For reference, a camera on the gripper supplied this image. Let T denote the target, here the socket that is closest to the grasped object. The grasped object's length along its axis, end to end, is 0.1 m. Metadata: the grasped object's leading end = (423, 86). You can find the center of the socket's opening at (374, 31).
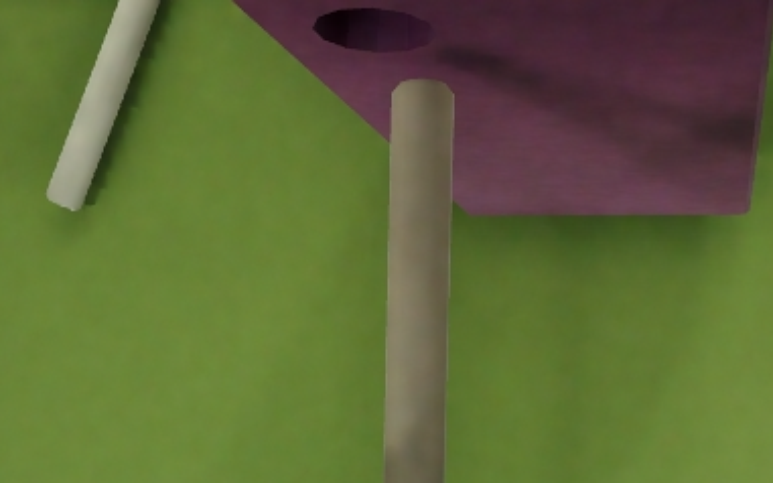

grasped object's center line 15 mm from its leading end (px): (418, 312)
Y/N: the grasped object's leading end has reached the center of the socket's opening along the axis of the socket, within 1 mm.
no
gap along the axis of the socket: 2.9 mm
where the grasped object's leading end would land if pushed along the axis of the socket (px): (425, 42)
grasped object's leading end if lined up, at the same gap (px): (372, 76)
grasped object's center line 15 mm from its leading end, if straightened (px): (413, 311)
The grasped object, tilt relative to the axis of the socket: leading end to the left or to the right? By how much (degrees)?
1.3 degrees left
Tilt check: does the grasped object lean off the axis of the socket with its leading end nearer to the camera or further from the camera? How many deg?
0.2 degrees nearer
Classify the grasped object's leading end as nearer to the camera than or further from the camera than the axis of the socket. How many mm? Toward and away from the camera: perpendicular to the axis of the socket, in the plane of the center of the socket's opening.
1.5 mm further
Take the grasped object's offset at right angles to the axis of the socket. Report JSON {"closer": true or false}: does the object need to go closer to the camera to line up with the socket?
{"closer": true}
